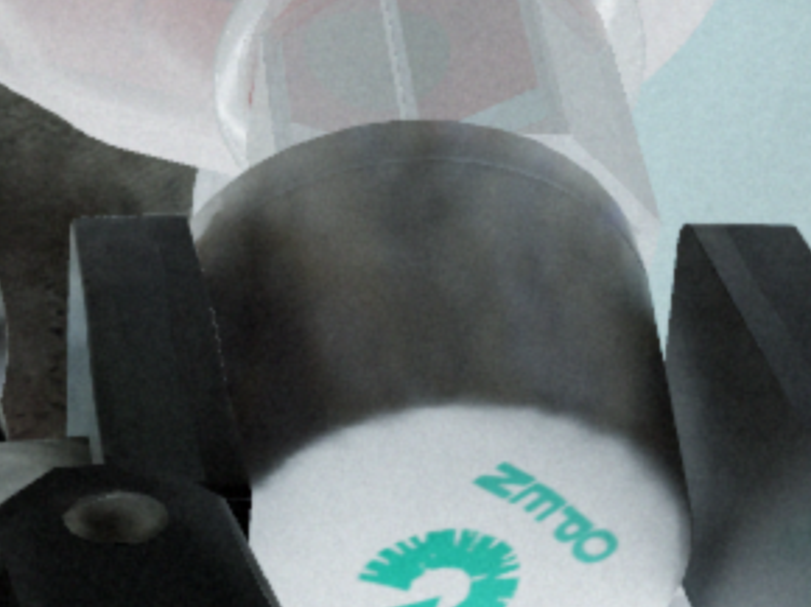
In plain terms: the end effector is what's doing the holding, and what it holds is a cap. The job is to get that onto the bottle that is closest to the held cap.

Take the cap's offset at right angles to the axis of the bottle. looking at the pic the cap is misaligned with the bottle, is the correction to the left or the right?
to the right
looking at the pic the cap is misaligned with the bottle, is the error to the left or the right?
to the left
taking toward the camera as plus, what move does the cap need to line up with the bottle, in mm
-4 mm
